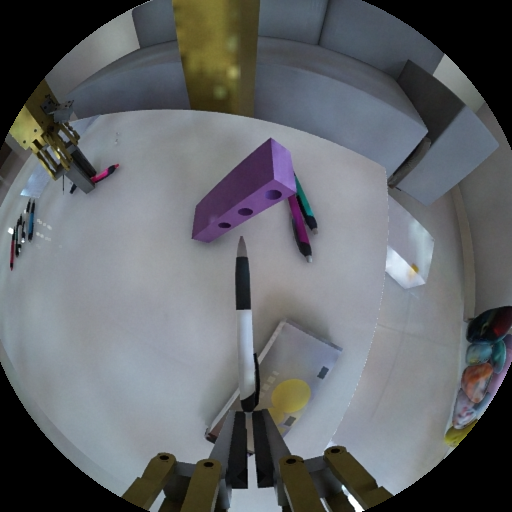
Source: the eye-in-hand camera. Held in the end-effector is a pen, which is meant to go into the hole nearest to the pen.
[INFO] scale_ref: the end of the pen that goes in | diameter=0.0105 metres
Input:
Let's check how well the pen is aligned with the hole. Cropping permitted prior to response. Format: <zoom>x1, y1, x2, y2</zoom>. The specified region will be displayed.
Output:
<zoom>190, 200, 290, 300</zoom>
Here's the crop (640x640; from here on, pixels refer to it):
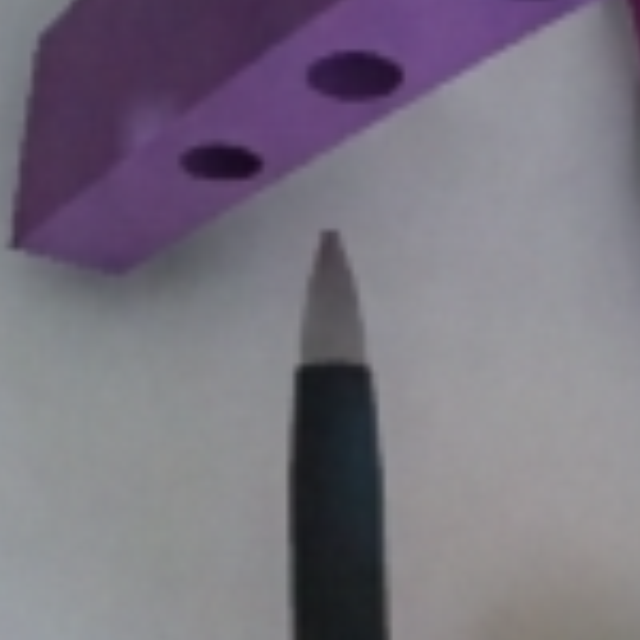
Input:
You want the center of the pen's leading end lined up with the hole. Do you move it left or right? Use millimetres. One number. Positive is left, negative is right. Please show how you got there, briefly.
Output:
Leading end at (330, 232), hole at (354, 77)
Gap along the axis ≈ 18.6 mm
Pushed straight in, it lands at (333, 96)
Its miss has a component of 20.1 px left
Scale that way ≈ 8.1 px/mm
Offset = 20.1 / 8.1 = 2.5 mm
So: -2.5
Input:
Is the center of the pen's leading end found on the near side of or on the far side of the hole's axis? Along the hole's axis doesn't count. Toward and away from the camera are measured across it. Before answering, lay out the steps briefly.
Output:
Leading end at (330, 232), hole at (354, 77)
Gap along the axis ≈ 18.6 mm
Pushed straight in, it lands at (333, 96)
Its miss has a component of 20.1 px to the far side
Scale that way ≈ 4.0 px/mm
Offset = 20.1 / 4.0 = 5.0 mm
So: far side
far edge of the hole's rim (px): (353, 101)
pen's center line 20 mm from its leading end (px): (333, 394)
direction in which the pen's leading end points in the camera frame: [-0.04, -0.95, 0.30]
